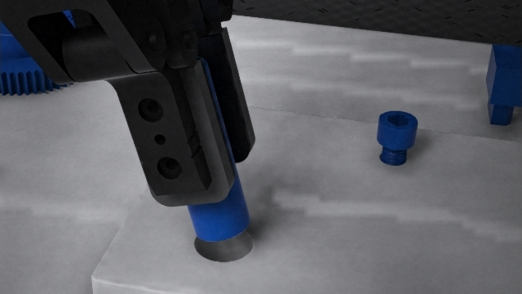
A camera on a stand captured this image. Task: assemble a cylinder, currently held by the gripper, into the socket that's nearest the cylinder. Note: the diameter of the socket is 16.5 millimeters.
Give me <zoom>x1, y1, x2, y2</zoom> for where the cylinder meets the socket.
<zoom>160, 174, 280, 294</zoom>
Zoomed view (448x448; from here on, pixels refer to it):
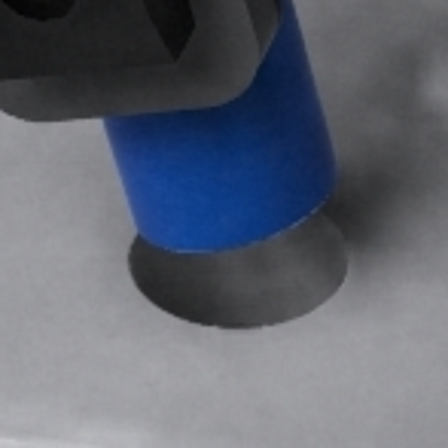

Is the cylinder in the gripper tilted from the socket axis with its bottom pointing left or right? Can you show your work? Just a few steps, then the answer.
Bottom at (237, 197)
10 mm back along its center line: (204, 84)
If it were straight, that would be at (237, 90)
The difference has a component of 33.7 px left
At about 13.42 px/mm, that's 33.7 / 13.42 = 2.5 mm
Its back end leans asin(2.5 / 10) = 14° that way, so its bottom points right
=> Right

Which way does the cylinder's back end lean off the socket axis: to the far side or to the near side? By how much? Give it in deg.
Far side, 8°

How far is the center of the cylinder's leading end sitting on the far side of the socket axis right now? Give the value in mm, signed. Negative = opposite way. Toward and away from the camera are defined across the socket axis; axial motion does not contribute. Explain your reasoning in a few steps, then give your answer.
Bottom at (237, 197), socket at (239, 256)
Gap along the axis ≈ 6.2 mm
Pushed straight in, it lands at (237, 261)
Its miss has a component of 5.5 px to the near side
Scale that way ≈ 8.1 px/mm
Offset = 5.5 / 8.1 = 0.7 mm
=> -0.7

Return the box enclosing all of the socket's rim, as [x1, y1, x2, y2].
[131, 190, 348, 326]

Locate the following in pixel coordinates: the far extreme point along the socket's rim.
(239, 190)

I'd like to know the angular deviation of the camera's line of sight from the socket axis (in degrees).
52°

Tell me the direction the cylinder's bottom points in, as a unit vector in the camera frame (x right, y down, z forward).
[0.23, 0.88, 0.41]

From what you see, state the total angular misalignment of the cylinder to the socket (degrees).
16°
